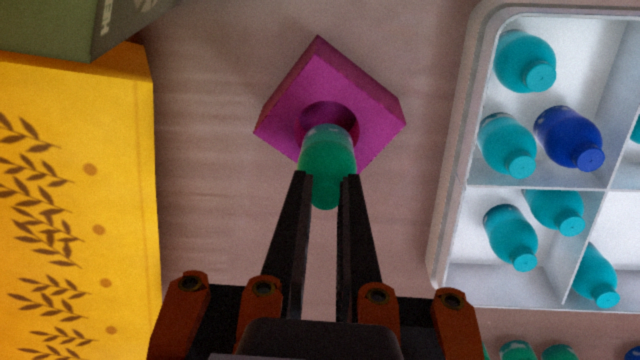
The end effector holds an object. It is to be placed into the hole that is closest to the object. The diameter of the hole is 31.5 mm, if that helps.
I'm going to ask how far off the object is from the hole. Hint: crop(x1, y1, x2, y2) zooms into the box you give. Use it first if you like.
crop(240, 70, 420, 250)
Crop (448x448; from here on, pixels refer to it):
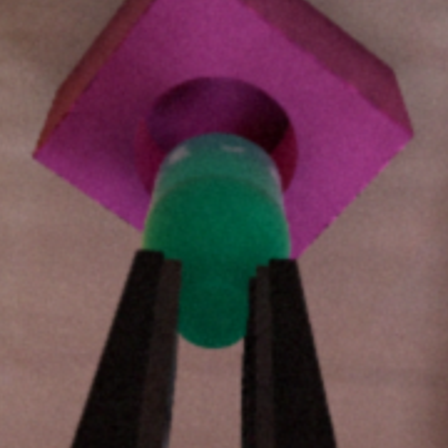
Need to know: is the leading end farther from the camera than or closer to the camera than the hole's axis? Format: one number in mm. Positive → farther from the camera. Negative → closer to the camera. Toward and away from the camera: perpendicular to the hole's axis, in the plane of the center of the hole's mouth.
+3.1
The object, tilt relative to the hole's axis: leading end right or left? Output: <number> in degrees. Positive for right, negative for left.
0
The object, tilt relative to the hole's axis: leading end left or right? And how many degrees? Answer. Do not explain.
0 deg
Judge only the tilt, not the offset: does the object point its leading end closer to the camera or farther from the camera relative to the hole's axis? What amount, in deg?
closer, 4 deg
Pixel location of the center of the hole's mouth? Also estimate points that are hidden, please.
(215, 154)
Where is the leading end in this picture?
(218, 187)
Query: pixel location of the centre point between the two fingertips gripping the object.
(212, 320)
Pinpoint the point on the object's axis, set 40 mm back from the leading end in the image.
(212, 314)
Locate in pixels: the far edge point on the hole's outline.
(212, 227)
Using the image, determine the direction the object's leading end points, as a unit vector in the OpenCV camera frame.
[0.04, -0.57, 0.82]
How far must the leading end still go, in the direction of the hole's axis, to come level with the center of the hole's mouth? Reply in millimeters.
7.8 mm
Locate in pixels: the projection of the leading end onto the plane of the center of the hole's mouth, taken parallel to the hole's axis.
(218, 169)
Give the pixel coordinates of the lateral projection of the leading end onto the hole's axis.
(214, 171)
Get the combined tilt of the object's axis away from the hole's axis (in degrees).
4 deg
